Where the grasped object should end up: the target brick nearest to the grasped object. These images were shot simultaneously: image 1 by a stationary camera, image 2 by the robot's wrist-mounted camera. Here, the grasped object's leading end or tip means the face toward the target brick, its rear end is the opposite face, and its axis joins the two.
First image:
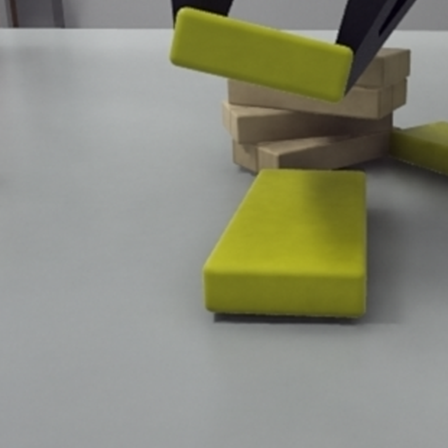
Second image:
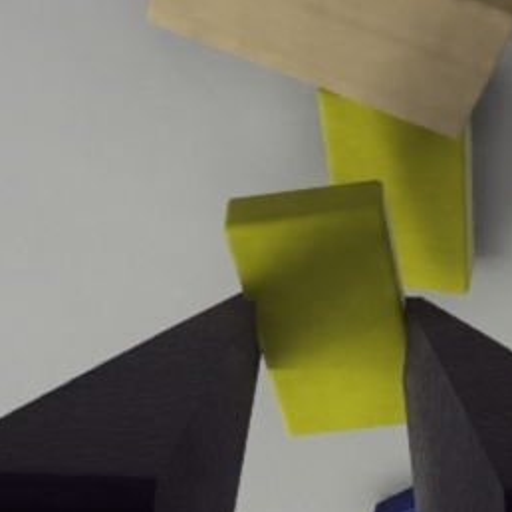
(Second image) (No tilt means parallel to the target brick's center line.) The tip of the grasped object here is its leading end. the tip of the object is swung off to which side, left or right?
left

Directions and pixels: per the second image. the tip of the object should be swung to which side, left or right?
right

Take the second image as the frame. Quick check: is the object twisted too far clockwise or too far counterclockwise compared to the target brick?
counterclockwise

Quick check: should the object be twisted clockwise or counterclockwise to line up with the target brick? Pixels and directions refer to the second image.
clockwise

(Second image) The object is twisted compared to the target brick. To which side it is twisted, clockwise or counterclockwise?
Counterclockwise

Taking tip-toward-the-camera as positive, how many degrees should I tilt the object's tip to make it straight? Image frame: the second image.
10 degrees

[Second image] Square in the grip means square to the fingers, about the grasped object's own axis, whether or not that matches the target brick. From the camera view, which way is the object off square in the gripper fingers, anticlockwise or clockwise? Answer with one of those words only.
anticlockwise

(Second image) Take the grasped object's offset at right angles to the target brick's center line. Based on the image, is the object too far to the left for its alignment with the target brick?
Yes
